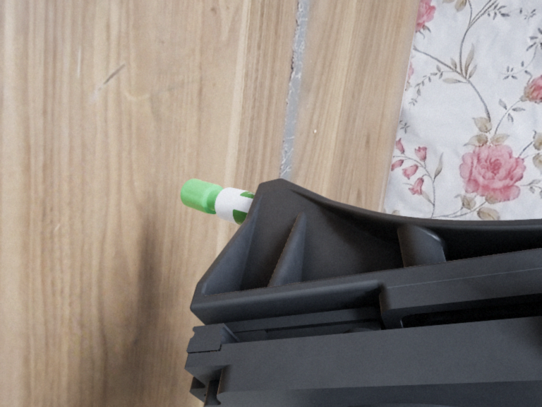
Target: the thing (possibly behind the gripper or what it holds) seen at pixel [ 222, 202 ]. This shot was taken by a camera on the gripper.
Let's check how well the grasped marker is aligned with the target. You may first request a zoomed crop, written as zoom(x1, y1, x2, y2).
zoom(180, 160, 280, 260)
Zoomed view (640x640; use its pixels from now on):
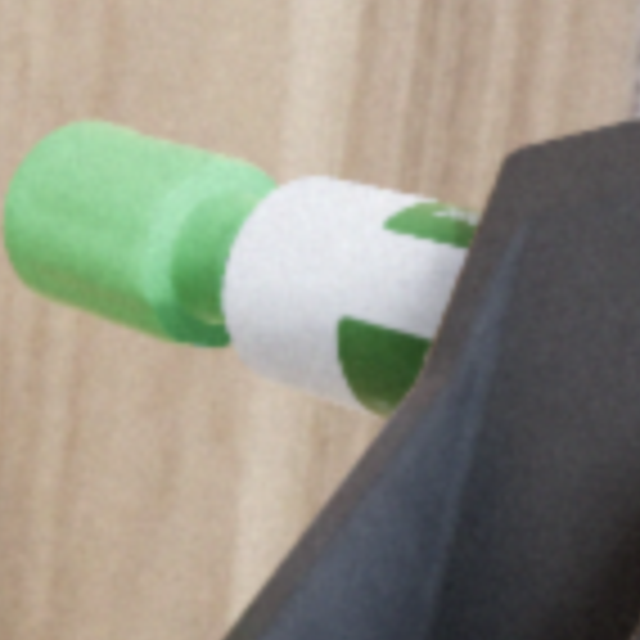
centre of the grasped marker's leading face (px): x=303, y=281
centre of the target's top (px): x=269, y=271
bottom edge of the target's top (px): x=250, y=332
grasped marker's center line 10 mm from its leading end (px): x=386, y=303
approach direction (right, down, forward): [-0.72, -0.20, 0.67]
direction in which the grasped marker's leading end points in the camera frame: [-0.73, -0.17, 0.66]
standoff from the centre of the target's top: 8.0 mm
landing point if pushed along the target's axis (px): x=241, y=262
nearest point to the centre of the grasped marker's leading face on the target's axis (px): x=331, y=290
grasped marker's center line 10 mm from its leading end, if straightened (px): x=385, y=306
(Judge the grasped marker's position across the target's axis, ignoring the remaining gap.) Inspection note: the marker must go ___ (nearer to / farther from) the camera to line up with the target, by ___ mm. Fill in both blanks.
Farther from, 3.2 mm
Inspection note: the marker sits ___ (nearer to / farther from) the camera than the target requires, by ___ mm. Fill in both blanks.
Nearer to, 3.2 mm
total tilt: 1 degree
